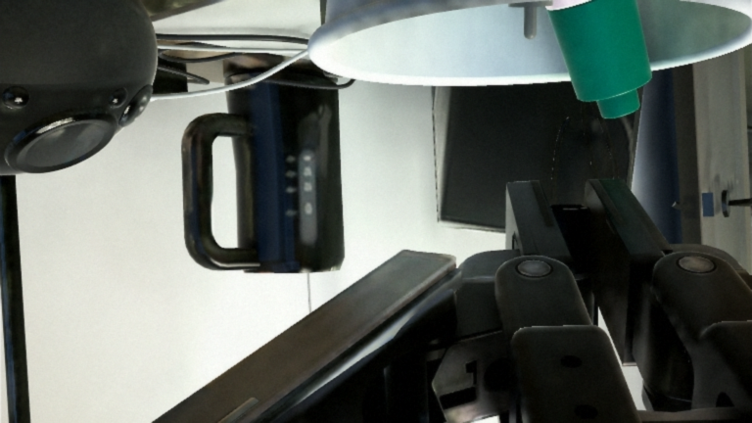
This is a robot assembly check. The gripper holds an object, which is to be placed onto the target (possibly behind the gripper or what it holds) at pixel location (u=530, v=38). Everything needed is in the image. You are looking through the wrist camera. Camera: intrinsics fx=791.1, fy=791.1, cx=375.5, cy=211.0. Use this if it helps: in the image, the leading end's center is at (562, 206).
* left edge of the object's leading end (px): (531, 207)
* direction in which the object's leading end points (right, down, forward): [-0.04, -0.99, -0.09]
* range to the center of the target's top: 17.0 cm
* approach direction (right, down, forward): [-0.05, -1.00, -0.01]
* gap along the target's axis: 34.9 mm
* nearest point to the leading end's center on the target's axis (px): (538, 207)
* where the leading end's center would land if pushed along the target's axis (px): (554, 36)

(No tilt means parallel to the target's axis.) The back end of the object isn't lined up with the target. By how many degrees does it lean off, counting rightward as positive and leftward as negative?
-1.5°

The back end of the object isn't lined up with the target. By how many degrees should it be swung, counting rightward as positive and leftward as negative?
+1.5°

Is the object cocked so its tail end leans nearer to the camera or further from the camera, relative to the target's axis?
further
